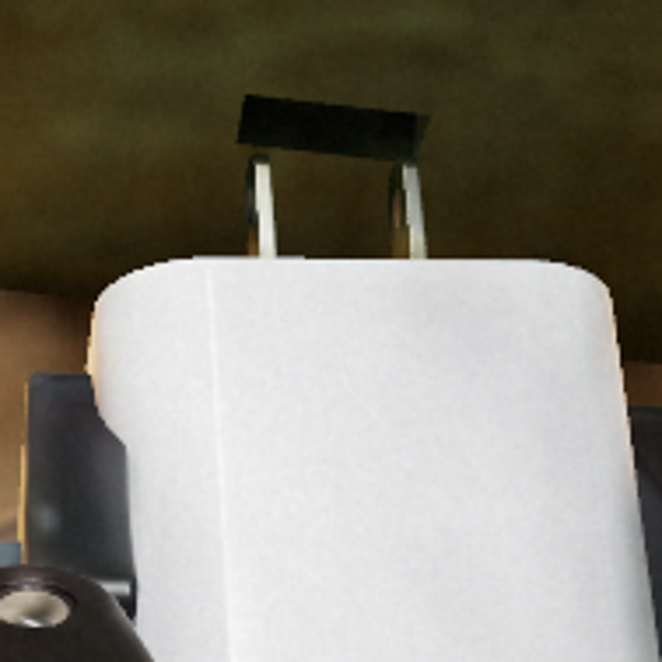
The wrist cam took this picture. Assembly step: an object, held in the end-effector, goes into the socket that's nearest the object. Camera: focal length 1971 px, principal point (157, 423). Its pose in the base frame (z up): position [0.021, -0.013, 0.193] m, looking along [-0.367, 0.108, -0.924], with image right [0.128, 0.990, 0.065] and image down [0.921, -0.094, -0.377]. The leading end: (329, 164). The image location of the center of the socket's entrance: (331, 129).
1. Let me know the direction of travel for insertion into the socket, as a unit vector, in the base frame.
[-0.97, 0.22, 0.00]
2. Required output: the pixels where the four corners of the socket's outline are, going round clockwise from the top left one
(244, 94), (431, 115), (413, 164), (235, 143)
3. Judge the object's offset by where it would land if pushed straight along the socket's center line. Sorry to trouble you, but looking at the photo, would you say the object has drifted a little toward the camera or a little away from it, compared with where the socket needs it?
toward
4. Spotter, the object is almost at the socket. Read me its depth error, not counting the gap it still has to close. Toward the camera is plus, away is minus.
+3.2 mm
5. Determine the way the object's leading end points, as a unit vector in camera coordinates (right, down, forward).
[-0.03, -0.92, 0.39]
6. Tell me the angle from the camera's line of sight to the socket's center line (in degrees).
59 degrees
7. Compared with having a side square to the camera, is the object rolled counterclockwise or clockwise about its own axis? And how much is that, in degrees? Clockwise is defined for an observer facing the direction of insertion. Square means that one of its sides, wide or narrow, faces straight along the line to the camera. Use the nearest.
Clockwise, 12 degrees
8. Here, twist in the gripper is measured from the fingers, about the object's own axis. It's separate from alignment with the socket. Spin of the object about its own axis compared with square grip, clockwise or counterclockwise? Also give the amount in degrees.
Counterclockwise, 1 degree
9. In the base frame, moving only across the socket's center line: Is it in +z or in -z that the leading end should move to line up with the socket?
-z
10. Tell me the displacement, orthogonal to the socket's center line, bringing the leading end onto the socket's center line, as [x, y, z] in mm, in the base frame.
[0.1, 0.3, -3.2]
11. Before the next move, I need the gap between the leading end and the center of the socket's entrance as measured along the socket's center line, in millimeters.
5.4 mm
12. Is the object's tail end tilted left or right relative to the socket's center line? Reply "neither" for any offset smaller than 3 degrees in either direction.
Right
